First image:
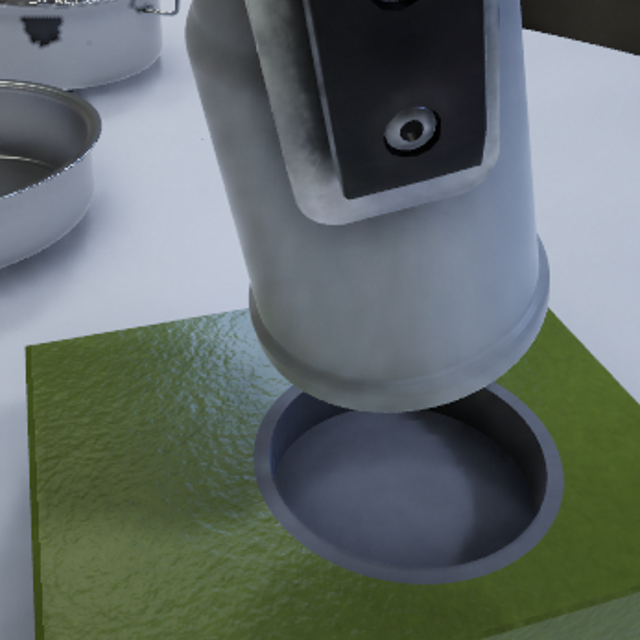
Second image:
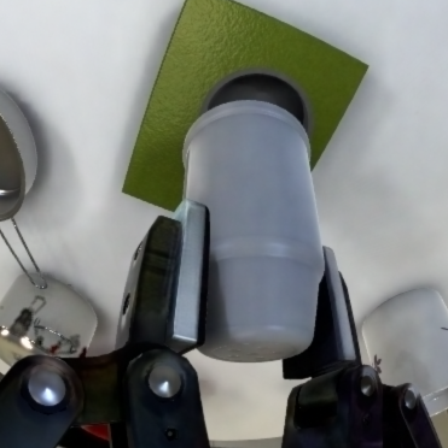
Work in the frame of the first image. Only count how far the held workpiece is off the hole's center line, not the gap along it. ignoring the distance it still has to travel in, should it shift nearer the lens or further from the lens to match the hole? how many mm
nearer the lens, 3 mm

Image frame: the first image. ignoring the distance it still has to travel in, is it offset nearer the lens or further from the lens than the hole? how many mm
further from the lens, 3 mm

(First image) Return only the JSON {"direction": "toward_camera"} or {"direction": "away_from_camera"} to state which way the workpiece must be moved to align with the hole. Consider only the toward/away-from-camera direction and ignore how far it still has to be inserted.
{"direction": "toward_camera"}

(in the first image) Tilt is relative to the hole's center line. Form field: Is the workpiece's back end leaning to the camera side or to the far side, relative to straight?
The back end leans 13° to the camera side.

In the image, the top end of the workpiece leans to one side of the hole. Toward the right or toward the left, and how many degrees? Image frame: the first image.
Toward the left, 10°

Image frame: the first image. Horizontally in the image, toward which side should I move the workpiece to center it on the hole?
The right.

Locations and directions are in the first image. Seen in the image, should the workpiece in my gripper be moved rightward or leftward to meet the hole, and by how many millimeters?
Rightward, 4 mm
